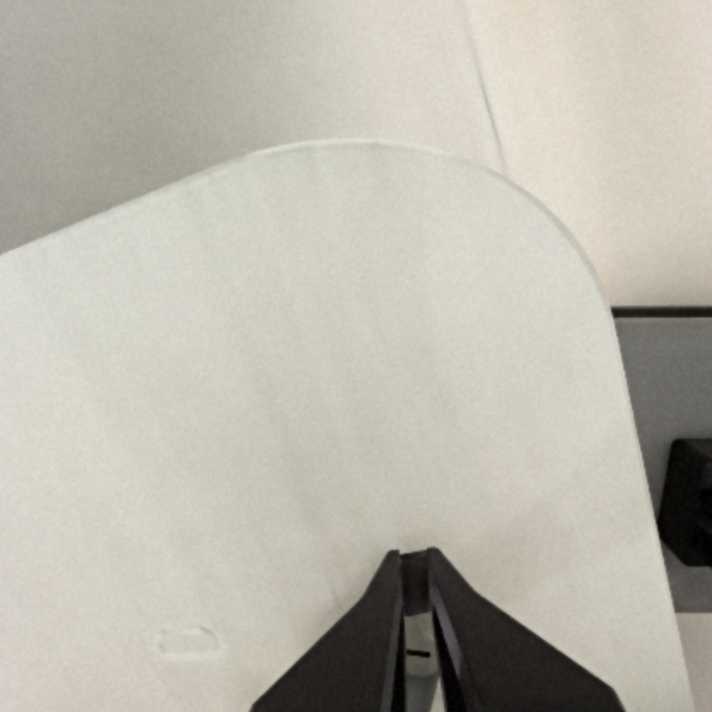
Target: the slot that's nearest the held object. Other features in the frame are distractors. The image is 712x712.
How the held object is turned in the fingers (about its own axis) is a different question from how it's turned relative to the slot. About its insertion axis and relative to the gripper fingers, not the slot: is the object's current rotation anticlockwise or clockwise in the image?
anticlockwise
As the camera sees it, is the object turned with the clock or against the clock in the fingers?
against
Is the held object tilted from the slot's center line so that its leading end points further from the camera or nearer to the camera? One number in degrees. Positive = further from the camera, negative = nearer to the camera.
5
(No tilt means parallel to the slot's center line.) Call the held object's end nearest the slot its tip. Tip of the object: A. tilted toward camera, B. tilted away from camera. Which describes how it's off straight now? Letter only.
B
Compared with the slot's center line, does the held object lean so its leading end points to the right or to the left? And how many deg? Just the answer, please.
14° right
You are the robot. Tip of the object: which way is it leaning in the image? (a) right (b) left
a
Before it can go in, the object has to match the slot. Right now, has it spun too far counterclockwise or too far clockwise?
counterclockwise
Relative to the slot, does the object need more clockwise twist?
Yes.
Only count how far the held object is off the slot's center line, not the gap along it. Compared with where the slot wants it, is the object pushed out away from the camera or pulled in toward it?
Pulled in
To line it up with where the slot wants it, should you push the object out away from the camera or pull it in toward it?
Push out
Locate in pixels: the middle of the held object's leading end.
(417, 613)
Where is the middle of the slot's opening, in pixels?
(414, 653)
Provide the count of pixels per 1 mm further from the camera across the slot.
2.4
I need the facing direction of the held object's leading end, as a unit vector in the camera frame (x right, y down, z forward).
[0.11, 0.93, 0.35]
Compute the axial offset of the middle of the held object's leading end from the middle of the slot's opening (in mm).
16.0
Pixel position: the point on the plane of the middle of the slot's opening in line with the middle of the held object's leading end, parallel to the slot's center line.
(407, 658)
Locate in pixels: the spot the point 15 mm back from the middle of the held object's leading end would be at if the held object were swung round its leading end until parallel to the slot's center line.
(427, 568)
